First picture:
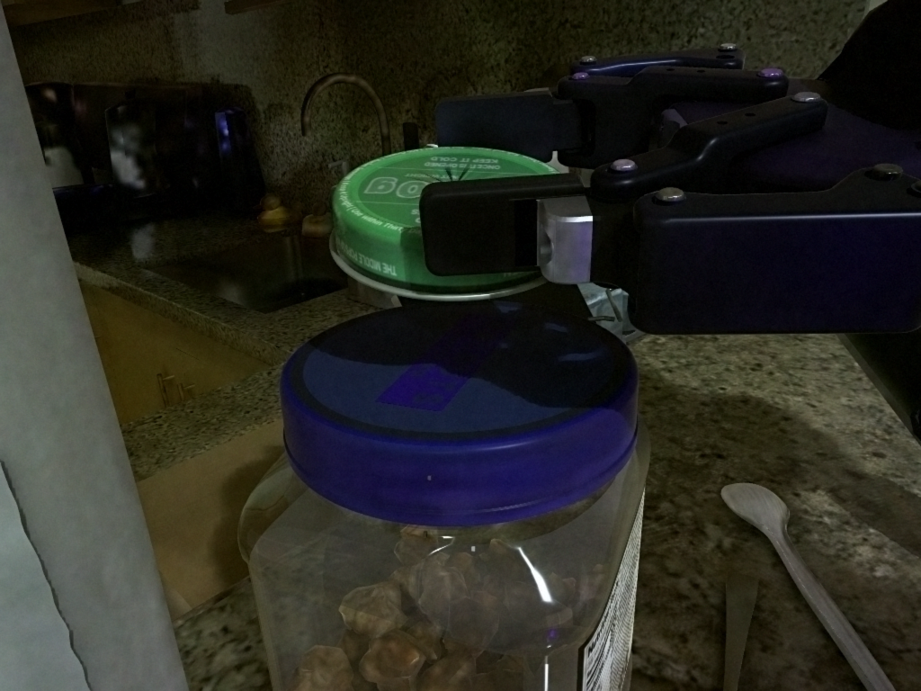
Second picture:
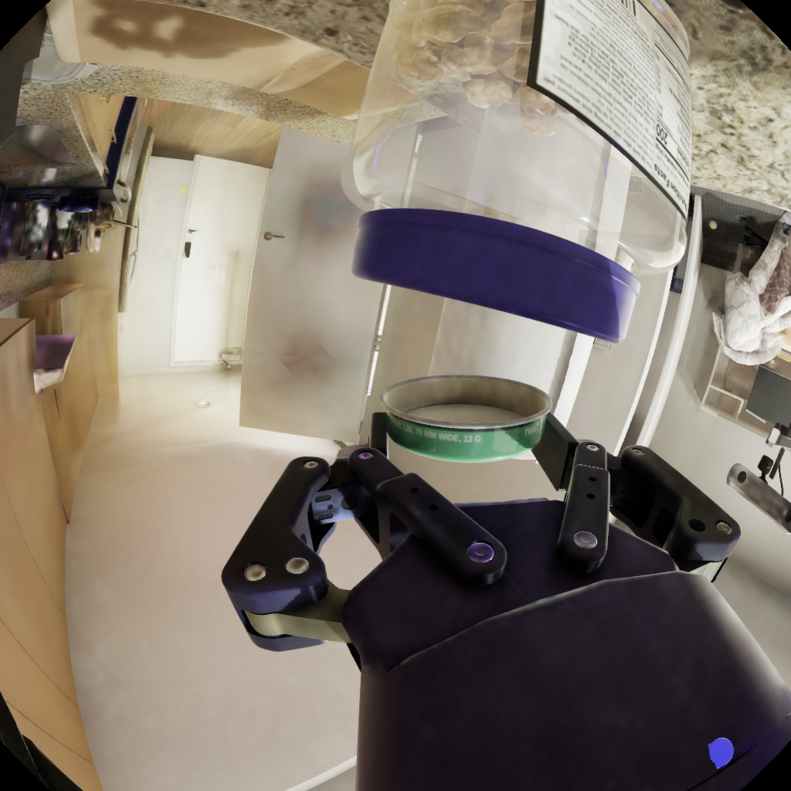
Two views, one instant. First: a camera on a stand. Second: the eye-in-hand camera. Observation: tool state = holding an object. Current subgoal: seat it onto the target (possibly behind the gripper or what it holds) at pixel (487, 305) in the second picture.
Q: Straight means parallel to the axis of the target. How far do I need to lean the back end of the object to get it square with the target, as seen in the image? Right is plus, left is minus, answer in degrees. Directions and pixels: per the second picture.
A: -13°
